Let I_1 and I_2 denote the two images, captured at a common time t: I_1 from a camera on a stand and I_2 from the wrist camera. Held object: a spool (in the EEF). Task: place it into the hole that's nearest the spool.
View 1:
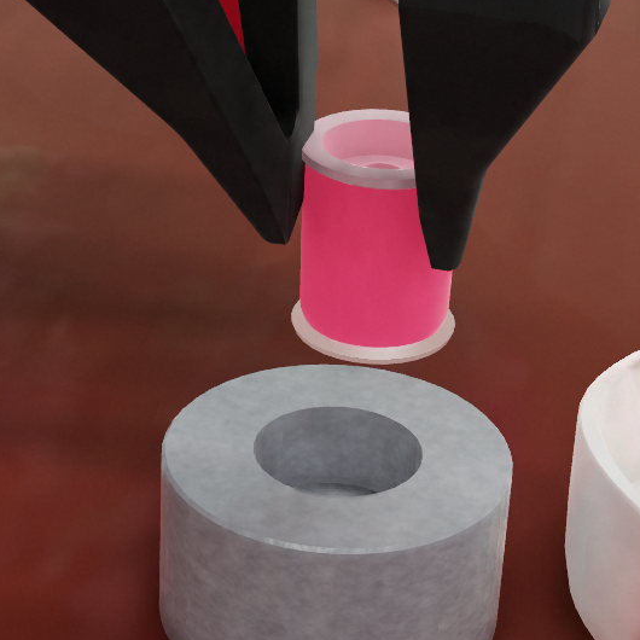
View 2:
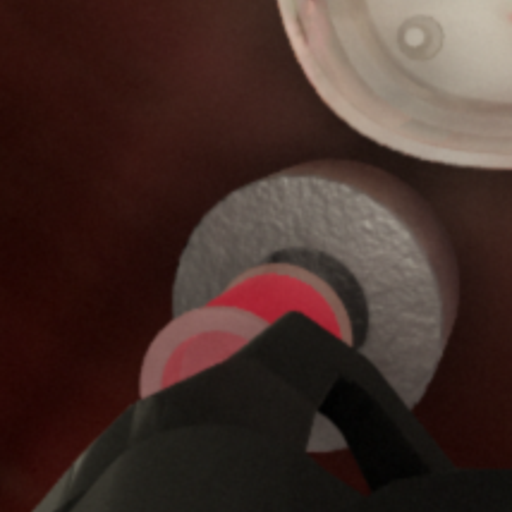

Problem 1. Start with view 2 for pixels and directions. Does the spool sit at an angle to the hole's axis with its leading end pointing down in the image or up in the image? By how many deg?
0 degrees
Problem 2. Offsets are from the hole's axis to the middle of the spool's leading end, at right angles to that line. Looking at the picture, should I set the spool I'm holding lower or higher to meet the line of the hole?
lower
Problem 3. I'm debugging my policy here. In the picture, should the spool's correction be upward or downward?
Downward
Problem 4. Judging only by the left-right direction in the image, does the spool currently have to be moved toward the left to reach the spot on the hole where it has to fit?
Yes
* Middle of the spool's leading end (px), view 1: (372, 324)
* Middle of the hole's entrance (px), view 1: (338, 450)
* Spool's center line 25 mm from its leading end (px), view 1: (382, 160)
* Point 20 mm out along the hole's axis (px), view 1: (345, 328)
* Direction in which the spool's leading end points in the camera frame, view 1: [-0.07, 0.88, 0.47]
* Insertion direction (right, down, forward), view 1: [-0.07, 0.88, 0.47]
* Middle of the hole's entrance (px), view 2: (301, 314)
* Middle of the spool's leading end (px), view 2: (282, 333)
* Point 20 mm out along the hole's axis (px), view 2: (268, 347)
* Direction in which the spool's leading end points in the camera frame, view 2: [0.27, -0.06, 0.96]
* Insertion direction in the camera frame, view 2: [0.27, -0.06, 0.96]
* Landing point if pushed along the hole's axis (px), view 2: (316, 300)
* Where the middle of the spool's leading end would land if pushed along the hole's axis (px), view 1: (364, 455)
